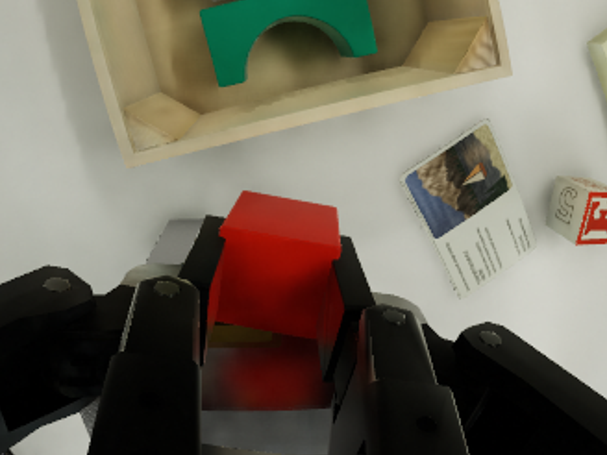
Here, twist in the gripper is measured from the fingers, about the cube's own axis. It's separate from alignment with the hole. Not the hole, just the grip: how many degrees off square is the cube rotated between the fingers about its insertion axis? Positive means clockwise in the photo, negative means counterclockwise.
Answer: 5.9°
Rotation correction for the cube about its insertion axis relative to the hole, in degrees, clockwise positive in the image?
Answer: -7.4
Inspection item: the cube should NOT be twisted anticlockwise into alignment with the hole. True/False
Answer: False
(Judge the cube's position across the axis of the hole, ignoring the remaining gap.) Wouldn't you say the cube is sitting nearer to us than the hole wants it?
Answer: Yes
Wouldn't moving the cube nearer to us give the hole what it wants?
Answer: No
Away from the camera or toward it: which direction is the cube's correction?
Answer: Away from the camera.
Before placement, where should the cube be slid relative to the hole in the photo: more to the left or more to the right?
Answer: It should be slid more to the left.
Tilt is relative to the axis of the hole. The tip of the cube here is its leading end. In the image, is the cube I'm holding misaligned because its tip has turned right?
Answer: No
